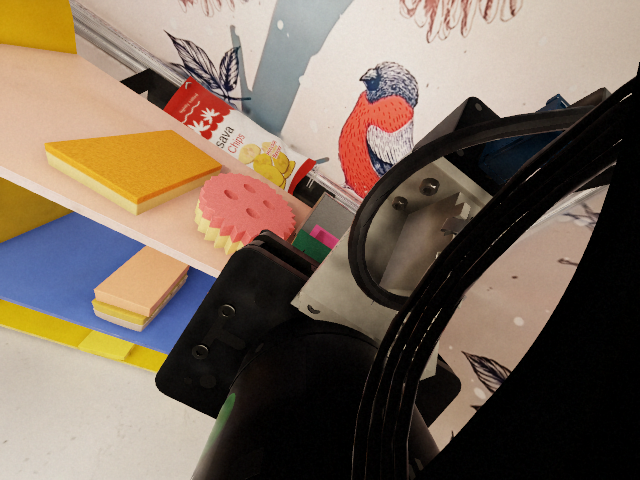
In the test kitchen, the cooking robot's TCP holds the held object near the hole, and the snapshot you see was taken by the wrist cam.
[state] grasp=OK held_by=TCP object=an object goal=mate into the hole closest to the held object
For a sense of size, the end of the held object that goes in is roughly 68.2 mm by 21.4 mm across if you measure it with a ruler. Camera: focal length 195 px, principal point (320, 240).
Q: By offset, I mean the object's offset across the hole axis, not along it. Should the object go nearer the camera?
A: No
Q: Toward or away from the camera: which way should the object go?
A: Away from the camera
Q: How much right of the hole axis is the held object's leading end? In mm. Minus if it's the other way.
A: -22.3
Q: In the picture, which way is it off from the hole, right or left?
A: left
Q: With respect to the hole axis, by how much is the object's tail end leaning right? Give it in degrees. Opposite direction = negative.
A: -3
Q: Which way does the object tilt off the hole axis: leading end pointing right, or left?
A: Right
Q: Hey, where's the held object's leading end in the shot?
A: (319, 250)
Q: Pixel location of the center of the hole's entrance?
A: (338, 252)
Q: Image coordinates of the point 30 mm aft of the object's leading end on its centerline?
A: (318, 260)
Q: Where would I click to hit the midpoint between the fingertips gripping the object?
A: (312, 282)
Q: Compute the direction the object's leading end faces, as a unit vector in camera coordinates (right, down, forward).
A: [0.05, -0.31, 0.95]
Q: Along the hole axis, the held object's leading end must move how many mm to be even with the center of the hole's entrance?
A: Hard to tell from this far: about 0 to 21 mm. A closer look would help.
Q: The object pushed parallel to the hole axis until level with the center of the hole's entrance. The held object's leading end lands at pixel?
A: (319, 250)
